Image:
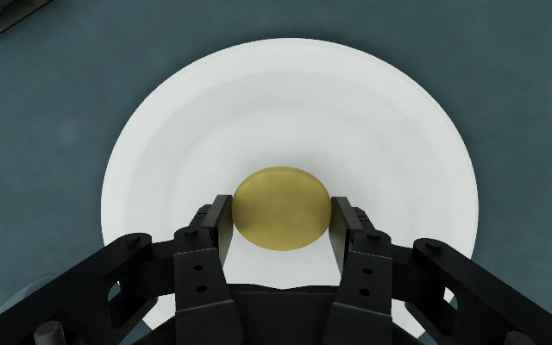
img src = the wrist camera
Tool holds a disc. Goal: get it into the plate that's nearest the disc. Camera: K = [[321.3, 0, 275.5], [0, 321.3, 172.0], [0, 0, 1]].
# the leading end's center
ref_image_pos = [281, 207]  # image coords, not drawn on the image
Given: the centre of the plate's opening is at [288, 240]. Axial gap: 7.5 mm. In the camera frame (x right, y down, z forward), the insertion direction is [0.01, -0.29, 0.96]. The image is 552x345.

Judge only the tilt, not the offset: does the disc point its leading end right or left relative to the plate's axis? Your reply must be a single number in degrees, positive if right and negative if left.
1
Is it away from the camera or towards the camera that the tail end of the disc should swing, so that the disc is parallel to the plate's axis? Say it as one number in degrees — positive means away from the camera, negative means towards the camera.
-15
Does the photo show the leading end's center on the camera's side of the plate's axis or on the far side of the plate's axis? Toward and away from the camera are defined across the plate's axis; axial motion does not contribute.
camera's side
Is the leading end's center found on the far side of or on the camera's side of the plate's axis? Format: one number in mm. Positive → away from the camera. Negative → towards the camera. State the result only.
-22.7
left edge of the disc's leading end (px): [232, 208]
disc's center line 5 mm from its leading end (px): [281, 213]
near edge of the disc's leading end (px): [279, 165]
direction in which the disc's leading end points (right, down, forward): [0.02, -0.52, 0.85]
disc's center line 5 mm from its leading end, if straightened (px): [281, 211]
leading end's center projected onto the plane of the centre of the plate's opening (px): [281, 201]
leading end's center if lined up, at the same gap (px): [289, 247]
